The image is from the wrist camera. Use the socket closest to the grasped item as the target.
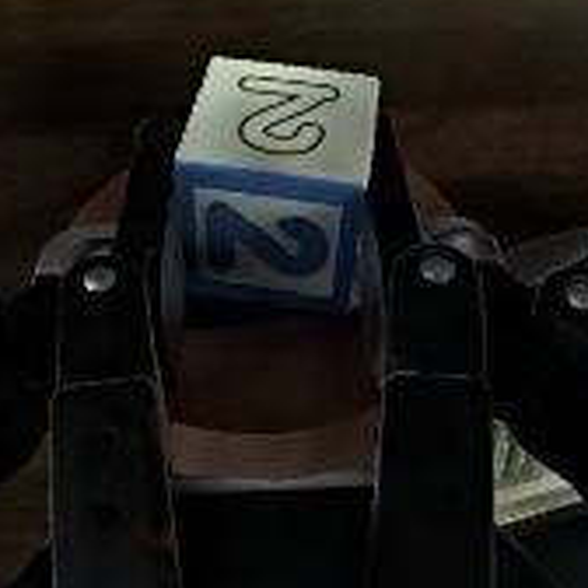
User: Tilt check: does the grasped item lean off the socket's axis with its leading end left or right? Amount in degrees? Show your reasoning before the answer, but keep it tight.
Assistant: Leading end at [275, 243]
30 mm back along its center line: [283, 114]
If it were straight, that would be at [270, 112]
The difference has a component of 12.9 px right
At about 6.09 px/mm, that's 12.9 / 6.09 = 2.1 mm
Its rear end leans asin(2.1 / 30) = 4° that way, so its leading end points left
So: left, 4 degrees
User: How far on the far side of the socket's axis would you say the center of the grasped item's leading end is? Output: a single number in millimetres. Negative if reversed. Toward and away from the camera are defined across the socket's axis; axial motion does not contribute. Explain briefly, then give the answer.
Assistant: Leading end at [275, 243], socket at [261, 254]
Gap along the axis ≈ 2.7 mm
Pushed straight in, it lands at [276, 253]
Its miss has a component of 0.7 px closer to the camera
Scale that way ≈ 3.72 px/mm
Offset = 0.7 / 3.72 = 0.2 mm
So: -0.2
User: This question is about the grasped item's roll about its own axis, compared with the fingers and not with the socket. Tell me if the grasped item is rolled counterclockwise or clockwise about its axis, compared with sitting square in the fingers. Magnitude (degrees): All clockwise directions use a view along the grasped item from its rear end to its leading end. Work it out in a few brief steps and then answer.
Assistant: Across its leading end, its midline runs from [196, 232] to [356, 254]
Square in the fingers, that would run from [195, 242] to [356, 244]
So it's rolled about 10° clockwise
So: clockwise, 10 degrees
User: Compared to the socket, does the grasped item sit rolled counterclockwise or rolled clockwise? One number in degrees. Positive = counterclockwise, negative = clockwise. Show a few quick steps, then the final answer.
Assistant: Across its leading end, its midline runs from [196, 232] to [356, 254]
Matched to the socket, that would run from [195, 251] to [354, 235]
So it's rolled about 19° clockwise
So: -19
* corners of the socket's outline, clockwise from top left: [170, 209], [324, 187], [365, 304], [187, 332]
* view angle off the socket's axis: 45 degrees
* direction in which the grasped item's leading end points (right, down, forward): [-0.01, 0.71, 0.70]
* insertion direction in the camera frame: [0.06, 0.73, 0.68]
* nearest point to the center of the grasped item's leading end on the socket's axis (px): [260, 243]
